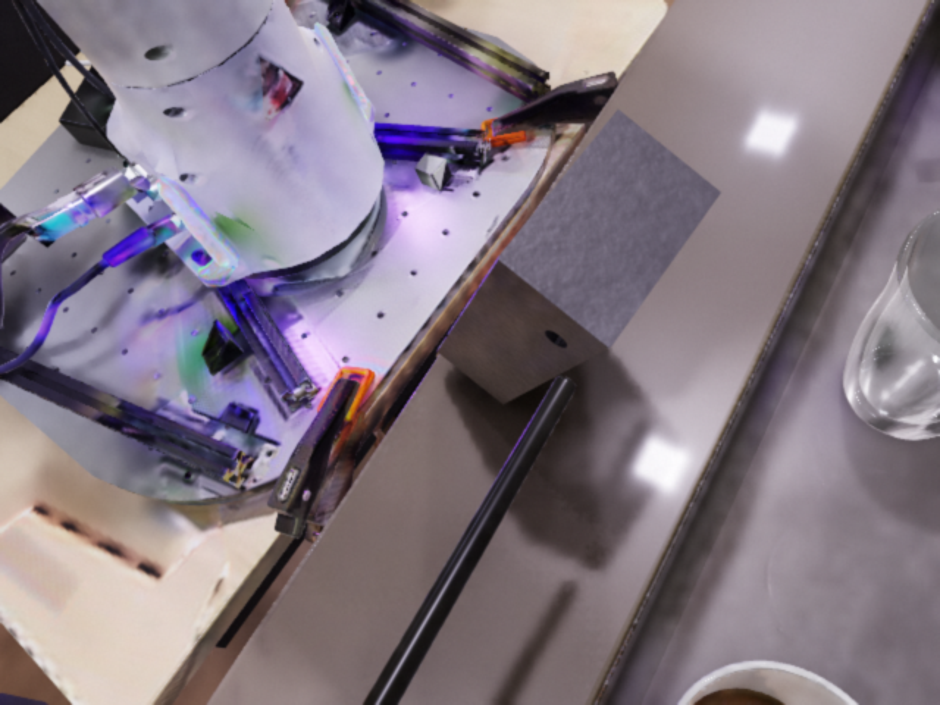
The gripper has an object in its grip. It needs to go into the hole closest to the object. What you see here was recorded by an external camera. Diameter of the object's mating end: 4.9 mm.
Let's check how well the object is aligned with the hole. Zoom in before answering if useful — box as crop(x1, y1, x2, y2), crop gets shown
crop(450, 320, 650, 520)
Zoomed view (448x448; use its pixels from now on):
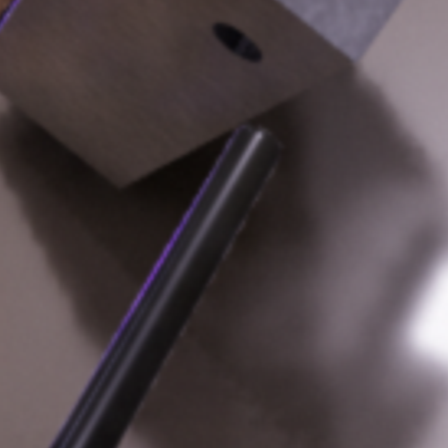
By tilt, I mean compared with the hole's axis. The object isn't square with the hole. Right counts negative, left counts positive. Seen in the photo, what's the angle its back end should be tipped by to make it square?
6°
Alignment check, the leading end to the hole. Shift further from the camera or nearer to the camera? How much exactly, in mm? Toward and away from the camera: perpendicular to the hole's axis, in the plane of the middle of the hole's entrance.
7 mm further
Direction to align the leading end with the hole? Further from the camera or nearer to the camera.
further
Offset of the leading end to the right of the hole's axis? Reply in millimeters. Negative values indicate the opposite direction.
7
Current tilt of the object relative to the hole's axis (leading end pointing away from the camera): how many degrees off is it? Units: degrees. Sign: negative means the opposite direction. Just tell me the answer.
-6
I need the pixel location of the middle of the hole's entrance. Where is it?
[237, 42]
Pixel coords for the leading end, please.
[264, 133]
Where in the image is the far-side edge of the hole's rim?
[231, 51]
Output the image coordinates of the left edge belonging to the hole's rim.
[212, 25]
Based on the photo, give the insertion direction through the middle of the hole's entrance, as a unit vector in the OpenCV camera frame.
[0.60, -0.76, 0.27]
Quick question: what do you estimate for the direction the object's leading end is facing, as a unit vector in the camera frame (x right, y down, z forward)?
[0.52, -0.84, 0.18]
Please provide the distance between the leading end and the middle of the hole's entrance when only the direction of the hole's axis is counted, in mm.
8
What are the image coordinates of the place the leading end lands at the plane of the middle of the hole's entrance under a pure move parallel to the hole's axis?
[313, 64]
